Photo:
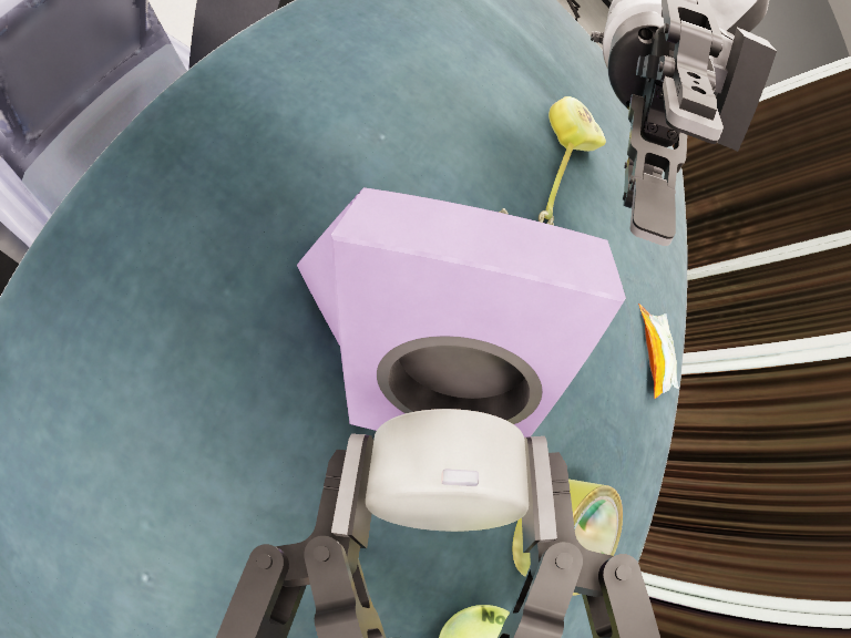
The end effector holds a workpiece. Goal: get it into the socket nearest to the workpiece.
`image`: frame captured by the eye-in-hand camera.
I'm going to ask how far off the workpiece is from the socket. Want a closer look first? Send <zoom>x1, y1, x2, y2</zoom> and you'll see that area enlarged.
<zoom>320, 270, 620, 570</zoom>
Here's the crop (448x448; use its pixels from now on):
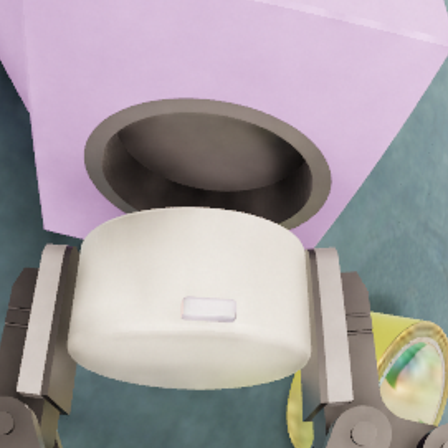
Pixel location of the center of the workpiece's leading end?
(192, 261)
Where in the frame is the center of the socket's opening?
(205, 182)
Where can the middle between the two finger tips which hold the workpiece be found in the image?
(190, 277)
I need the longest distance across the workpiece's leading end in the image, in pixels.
223
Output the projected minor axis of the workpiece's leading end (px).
94
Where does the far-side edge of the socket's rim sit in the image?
(197, 231)
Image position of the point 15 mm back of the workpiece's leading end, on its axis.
(190, 318)
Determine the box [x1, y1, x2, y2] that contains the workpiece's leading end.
[81, 206, 304, 300]
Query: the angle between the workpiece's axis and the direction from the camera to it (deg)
65
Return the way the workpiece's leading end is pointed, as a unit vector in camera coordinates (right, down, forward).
[0.06, -0.72, 0.69]
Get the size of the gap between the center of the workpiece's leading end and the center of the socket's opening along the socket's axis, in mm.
26.2
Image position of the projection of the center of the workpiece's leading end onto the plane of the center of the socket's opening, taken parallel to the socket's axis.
(207, 174)
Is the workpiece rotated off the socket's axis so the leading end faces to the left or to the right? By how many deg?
7° left
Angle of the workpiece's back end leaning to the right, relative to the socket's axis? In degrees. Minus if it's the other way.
7
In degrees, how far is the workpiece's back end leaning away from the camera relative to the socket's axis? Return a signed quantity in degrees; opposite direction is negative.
0
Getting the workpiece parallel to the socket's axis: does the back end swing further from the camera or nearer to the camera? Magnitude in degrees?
0°
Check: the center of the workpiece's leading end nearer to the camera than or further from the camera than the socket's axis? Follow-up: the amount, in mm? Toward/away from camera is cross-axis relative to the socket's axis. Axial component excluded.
4.0 mm nearer
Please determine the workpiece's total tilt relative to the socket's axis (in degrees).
7
